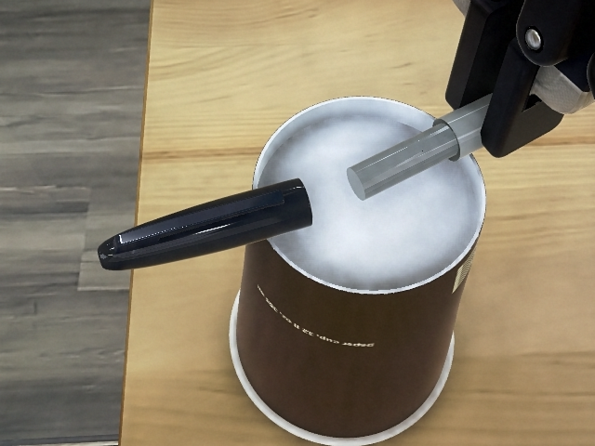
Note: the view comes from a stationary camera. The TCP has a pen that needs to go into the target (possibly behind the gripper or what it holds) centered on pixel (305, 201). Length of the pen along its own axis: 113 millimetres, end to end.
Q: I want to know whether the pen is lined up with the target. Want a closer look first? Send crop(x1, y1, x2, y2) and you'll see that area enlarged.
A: crop(240, 70, 460, 290)
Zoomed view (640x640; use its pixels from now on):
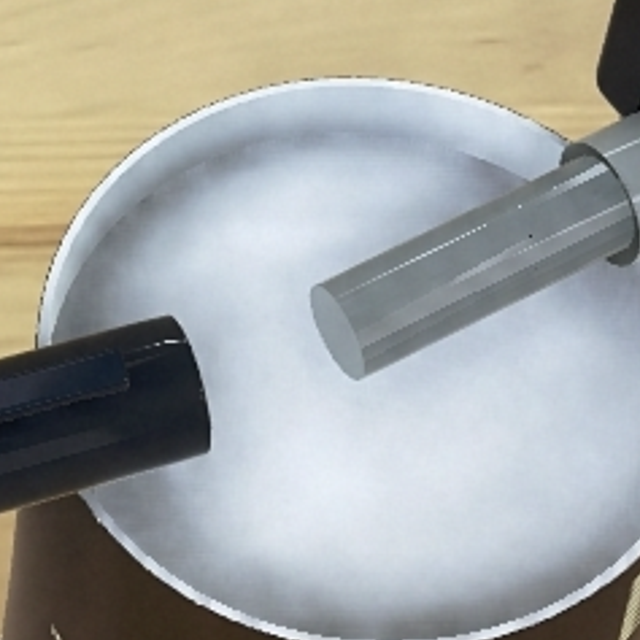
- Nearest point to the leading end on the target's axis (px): (331, 344)
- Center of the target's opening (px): (189, 383)
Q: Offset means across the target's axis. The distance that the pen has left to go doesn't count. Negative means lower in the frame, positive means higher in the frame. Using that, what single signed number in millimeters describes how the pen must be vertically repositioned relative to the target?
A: -1 mm
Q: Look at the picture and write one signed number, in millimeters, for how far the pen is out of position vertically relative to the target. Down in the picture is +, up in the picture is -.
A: -1 mm
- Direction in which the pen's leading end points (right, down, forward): [-0.88, 0.43, -0.20]
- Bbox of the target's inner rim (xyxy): [170, 325, 209, 442]
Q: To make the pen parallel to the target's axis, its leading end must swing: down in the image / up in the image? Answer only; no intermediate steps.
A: Up
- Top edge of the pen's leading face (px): (314, 285)
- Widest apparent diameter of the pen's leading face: 105 px
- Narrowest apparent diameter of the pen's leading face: 32 px
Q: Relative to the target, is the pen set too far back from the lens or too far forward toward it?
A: Too far forward toward the lens, 3 mm.
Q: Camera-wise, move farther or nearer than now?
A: Farther
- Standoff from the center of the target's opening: 1.3 cm
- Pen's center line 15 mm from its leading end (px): (486, 259)
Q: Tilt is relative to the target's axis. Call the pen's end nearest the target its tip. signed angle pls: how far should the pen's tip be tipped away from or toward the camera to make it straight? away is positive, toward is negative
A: +3°
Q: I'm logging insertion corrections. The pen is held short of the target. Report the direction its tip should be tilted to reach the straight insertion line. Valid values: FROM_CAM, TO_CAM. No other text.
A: FROM_CAM
